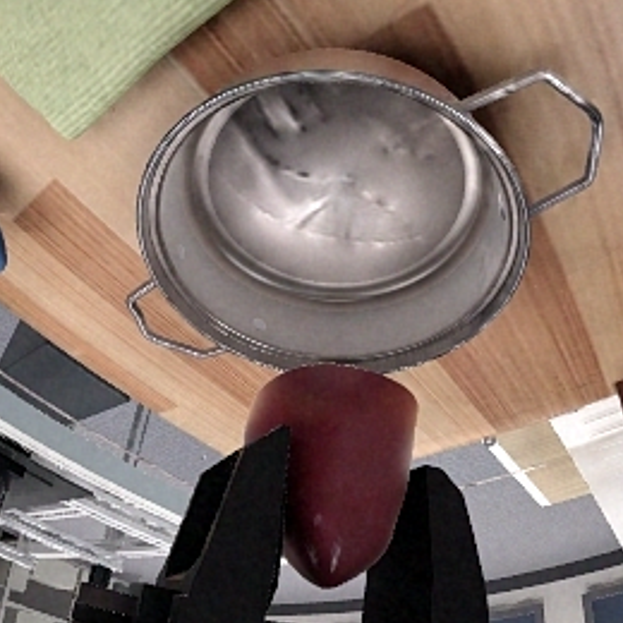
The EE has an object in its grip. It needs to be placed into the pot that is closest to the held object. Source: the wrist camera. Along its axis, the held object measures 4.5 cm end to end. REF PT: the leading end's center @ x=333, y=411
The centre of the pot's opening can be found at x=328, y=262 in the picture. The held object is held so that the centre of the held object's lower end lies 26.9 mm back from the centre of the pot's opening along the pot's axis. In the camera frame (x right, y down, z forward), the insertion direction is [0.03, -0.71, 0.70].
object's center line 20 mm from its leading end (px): x=331, y=486
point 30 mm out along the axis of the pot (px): x=322, y=362
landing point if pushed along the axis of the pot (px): x=336, y=327
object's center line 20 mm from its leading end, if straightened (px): x=329, y=486

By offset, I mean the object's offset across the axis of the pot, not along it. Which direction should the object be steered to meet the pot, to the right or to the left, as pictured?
It should be steered to the left.

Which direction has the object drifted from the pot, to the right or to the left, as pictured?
It has drifted to the right.

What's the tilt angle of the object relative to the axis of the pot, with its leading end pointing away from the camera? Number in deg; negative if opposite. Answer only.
+0.2

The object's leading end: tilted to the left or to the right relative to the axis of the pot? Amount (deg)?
1.1° left

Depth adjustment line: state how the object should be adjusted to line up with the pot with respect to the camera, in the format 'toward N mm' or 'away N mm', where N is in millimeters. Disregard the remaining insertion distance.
toward 24.2 mm

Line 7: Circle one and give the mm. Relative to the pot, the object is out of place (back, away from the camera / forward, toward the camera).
Back, away from the camera, 24.2 mm
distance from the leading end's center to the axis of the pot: 24.4 mm
